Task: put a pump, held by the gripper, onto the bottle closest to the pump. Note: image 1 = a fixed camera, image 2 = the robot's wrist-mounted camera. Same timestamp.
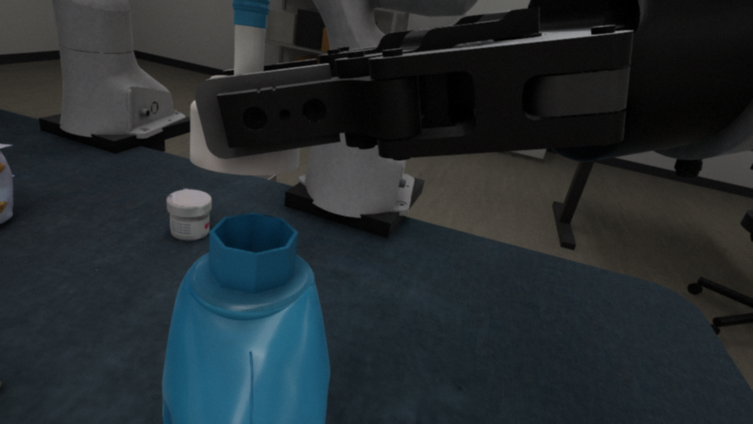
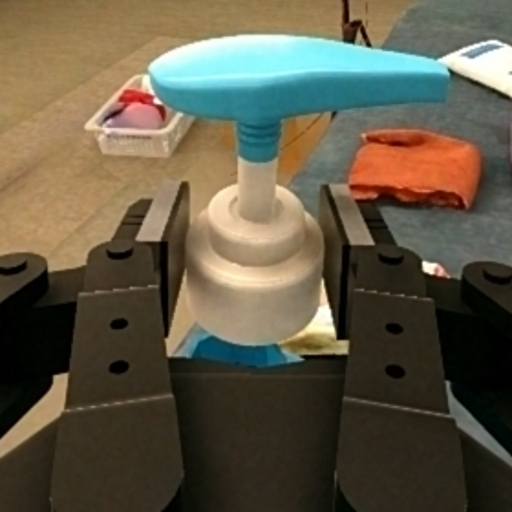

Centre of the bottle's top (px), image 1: (255, 231)
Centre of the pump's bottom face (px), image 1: (246, 161)
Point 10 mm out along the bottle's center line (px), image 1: (256, 206)
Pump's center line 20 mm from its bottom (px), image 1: (248, 101)
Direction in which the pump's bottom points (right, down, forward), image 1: [-0.12, 0.94, 0.32]
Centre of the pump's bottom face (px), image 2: (253, 290)
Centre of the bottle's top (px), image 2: (232, 365)
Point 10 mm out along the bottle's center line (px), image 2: (228, 340)
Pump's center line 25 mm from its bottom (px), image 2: (256, 214)
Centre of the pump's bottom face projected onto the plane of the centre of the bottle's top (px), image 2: (261, 350)
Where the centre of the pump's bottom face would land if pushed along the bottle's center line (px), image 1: (244, 220)

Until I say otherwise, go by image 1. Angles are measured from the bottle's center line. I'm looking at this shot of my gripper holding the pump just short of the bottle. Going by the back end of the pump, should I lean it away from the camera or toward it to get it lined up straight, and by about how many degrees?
Toward the camera, 7°

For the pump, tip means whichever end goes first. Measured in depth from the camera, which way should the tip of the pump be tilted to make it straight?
Away from the camera

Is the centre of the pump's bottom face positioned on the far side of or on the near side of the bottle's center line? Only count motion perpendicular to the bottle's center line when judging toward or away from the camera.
Far side

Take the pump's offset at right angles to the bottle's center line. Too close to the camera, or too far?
Too far.

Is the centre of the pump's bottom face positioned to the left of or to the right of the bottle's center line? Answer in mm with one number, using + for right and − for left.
-3.9

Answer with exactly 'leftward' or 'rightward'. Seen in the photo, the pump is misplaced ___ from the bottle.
leftward

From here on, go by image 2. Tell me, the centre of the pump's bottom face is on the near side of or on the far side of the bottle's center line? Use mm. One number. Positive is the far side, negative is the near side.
+3.0

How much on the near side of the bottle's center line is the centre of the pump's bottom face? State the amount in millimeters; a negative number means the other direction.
-3.0
